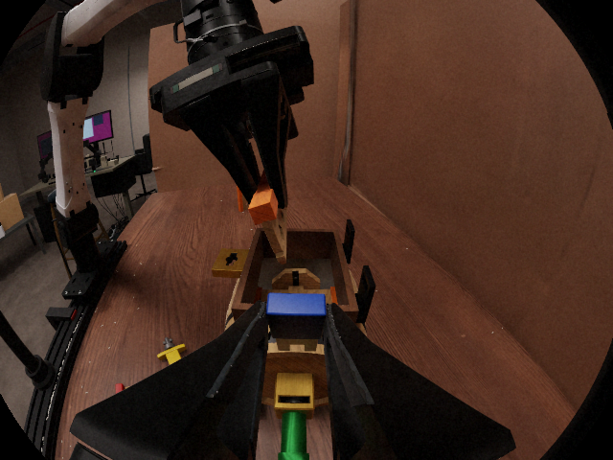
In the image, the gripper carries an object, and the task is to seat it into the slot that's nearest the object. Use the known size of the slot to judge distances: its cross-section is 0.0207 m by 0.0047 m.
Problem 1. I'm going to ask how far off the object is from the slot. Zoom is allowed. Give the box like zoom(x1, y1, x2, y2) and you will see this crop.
zoom(160, 240, 380, 460)
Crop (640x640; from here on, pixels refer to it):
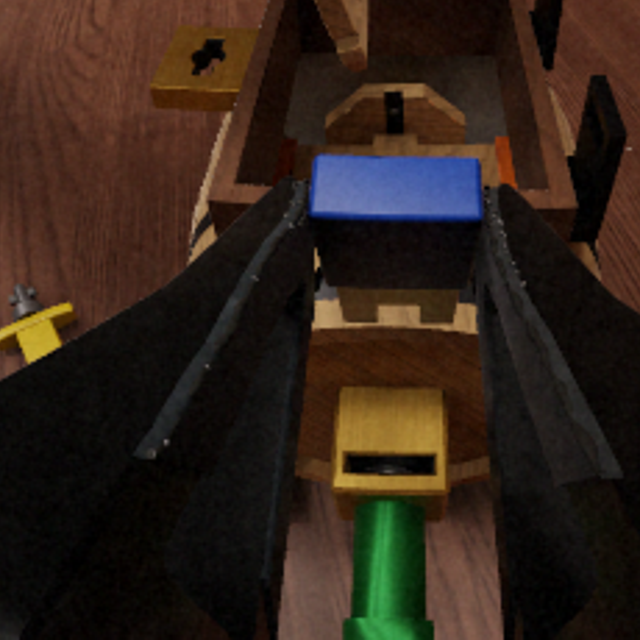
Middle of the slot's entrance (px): [390, 463]
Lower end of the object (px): [398, 319]
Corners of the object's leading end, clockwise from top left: [348, 310], [449, 312], [449, 326], [347, 325]
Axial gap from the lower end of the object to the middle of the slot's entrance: 54 mm
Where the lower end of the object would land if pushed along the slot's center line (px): [398, 429]
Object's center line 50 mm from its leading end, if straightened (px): [400, 124]
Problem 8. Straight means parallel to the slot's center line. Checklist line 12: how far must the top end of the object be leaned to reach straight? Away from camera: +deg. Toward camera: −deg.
13°
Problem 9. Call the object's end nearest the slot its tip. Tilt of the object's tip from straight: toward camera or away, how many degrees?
Away, 13°
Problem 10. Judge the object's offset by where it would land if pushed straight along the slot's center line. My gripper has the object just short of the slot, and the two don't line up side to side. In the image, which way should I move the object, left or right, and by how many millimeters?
Left, 2 mm
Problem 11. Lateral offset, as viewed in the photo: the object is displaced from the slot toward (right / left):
Right
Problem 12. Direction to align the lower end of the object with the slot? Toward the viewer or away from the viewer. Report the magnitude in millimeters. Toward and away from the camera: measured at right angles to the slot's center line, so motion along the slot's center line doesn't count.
Toward, 10 mm
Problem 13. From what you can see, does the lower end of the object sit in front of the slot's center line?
No
